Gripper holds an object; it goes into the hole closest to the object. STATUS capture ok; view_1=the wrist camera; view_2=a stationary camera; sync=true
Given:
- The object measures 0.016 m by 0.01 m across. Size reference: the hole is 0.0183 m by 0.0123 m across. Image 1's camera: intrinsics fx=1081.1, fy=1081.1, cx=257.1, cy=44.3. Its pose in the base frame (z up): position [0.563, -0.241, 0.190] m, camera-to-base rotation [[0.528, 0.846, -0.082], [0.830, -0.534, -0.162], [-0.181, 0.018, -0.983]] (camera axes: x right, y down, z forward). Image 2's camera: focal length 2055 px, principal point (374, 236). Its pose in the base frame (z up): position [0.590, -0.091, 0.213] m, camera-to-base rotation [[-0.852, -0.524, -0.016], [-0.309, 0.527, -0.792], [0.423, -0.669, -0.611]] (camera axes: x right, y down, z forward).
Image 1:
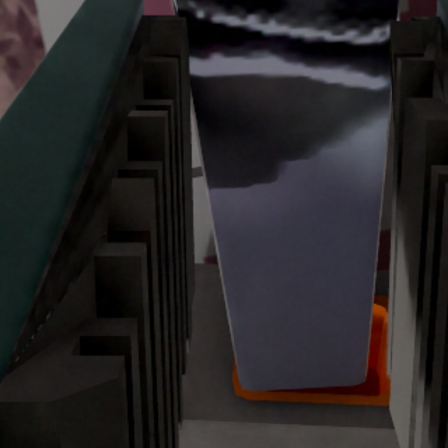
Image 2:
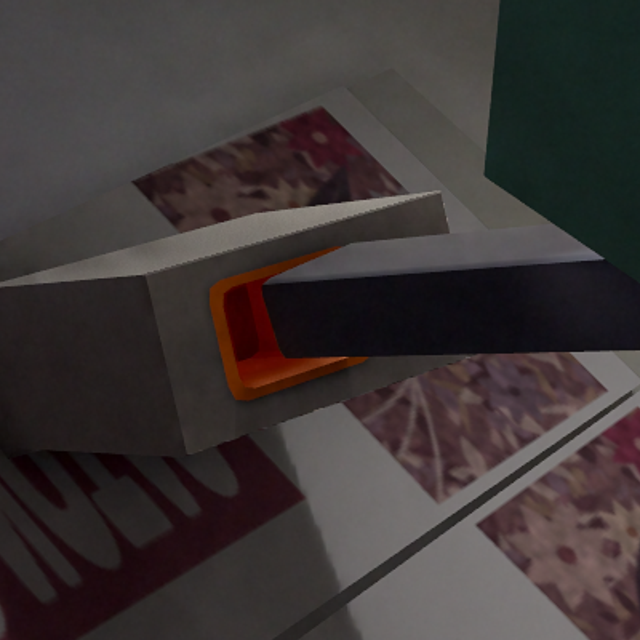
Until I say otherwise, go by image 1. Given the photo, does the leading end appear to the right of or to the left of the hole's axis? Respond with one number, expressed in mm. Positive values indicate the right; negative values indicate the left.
-2.2
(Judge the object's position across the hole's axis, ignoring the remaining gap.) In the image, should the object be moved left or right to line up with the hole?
Right
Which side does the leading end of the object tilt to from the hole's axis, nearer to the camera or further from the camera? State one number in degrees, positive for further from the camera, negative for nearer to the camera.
-0.1
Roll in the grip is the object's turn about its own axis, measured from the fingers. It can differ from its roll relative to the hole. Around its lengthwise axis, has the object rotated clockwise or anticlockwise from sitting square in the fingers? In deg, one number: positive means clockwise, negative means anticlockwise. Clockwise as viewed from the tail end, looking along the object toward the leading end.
-2.9
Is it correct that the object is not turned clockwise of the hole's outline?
Yes
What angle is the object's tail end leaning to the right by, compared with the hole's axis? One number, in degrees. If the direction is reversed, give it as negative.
-0.7
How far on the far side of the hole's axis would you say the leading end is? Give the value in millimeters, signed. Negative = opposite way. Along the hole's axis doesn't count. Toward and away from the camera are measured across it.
-2.0
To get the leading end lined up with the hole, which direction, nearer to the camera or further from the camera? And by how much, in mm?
2.0 mm further
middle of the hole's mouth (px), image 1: (318, 346)
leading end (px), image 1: (301, 352)
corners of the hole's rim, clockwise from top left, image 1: (251, 299), (388, 304), (390, 396), (245, 390)
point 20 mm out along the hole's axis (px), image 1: (320, 280)
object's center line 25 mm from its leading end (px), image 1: (297, 265)
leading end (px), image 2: (318, 300)
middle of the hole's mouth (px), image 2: (293, 322)
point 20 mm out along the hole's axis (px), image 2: (393, 317)
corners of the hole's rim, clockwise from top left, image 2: (219, 290), (342, 254), (363, 352), (242, 392)
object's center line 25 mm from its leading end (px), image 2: (451, 292)
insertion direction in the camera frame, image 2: [-0.59, 0.06, 0.80]
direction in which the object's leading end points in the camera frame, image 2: [-0.60, 0.06, 0.80]
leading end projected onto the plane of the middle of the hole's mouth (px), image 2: (304, 301)
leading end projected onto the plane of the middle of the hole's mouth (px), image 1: (301, 361)
